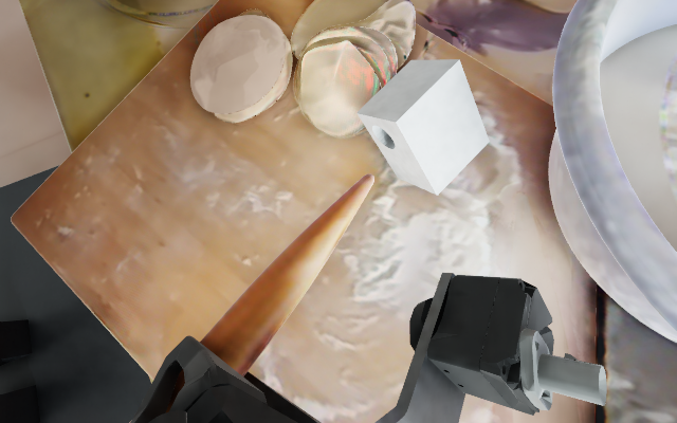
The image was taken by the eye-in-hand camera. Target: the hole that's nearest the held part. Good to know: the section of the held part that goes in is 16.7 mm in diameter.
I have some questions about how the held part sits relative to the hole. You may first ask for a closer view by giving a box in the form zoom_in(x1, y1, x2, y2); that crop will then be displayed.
zoom_in(270, 80, 440, 250)
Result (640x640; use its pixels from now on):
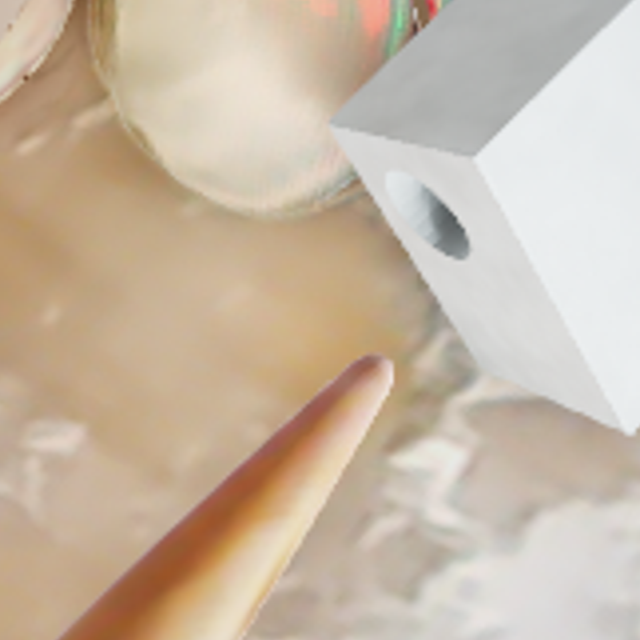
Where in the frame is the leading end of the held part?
(383, 360)
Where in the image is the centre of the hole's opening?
(427, 216)
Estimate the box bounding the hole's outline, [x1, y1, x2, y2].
[385, 170, 471, 259]
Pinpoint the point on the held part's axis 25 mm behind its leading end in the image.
(282, 484)
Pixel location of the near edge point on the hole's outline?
(441, 199)
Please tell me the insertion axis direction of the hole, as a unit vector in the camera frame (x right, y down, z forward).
[0.70, -0.70, 0.10]
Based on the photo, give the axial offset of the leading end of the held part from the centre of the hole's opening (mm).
19.6
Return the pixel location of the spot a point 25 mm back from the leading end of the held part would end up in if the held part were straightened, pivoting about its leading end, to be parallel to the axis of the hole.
(267, 478)
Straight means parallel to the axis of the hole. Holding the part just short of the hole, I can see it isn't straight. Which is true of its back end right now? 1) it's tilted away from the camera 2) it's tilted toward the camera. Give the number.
2
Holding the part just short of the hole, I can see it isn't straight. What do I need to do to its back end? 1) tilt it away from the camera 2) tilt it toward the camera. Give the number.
1
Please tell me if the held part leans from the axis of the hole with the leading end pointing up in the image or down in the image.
up
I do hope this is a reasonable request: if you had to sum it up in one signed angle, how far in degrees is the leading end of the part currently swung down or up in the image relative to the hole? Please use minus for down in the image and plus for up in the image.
+4.9°
